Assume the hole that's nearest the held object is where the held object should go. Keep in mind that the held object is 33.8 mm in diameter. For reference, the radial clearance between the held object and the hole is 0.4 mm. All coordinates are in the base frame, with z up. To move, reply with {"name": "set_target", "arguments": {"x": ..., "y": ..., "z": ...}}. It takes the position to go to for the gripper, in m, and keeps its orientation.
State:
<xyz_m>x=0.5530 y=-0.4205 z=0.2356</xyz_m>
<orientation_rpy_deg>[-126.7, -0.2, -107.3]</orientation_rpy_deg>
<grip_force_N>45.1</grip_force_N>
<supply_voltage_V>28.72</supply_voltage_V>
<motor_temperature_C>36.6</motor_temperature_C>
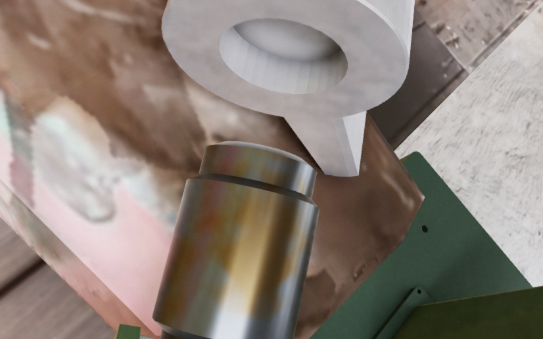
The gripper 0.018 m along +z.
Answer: {"name": "set_target", "arguments": {"x": 0.5530, "y": -0.4205, "z": 0.2536}}
